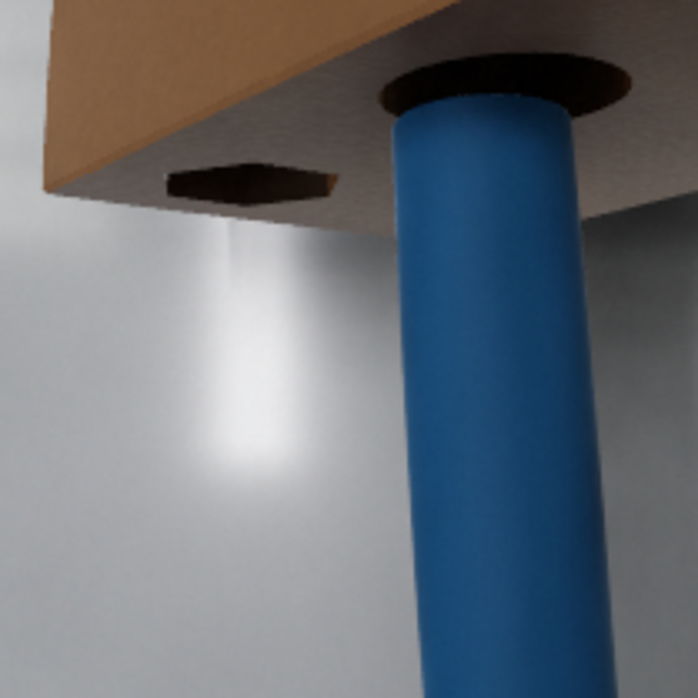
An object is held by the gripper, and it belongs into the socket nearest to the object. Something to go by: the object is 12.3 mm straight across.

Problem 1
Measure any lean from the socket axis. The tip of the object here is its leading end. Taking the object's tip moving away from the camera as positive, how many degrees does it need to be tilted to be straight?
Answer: -2°
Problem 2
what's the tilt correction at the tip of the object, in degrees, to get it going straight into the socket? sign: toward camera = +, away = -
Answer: +2°
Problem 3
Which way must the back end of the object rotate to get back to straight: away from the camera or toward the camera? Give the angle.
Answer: Away from the camera, 2°
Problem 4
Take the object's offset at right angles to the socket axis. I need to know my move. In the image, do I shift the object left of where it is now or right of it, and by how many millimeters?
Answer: Right of it, 1.8 mm
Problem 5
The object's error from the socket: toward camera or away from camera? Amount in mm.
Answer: Away from camera, 2.5 mm.
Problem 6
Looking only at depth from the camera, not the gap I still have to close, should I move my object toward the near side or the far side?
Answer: Toward the near side.
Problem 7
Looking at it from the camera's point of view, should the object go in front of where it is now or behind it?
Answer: front
